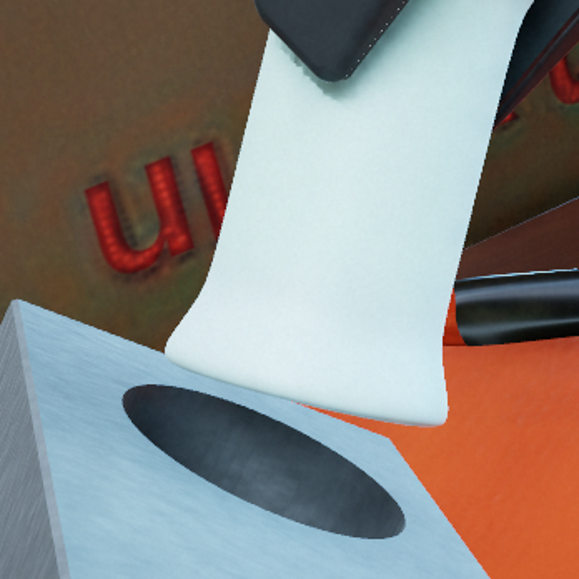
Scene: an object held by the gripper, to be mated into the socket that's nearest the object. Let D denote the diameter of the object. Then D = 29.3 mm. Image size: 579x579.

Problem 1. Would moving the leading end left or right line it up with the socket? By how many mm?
Left, 0.6 mm

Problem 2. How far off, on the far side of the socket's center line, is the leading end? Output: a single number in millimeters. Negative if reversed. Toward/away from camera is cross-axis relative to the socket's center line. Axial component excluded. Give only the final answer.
0.3

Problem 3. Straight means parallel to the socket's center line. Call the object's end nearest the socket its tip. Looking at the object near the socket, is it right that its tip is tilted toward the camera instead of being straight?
Yes

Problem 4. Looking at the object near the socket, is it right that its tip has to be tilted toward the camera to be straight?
No

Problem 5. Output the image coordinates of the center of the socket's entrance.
(266, 458)

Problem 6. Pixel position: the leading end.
(304, 393)

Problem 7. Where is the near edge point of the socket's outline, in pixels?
(245, 501)

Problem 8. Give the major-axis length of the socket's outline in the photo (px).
310 px

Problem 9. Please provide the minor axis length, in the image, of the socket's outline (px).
87 px

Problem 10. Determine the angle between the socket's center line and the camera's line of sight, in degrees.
74°

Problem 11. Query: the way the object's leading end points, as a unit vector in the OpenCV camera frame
[-0.24, 0.97, 0.03]

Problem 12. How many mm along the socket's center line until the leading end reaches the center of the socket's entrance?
7.8 mm

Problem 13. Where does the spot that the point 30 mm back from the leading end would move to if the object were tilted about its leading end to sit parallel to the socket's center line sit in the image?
(433, 127)

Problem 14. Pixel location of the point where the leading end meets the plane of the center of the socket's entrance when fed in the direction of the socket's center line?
(272, 460)

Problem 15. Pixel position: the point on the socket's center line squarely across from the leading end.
(298, 391)
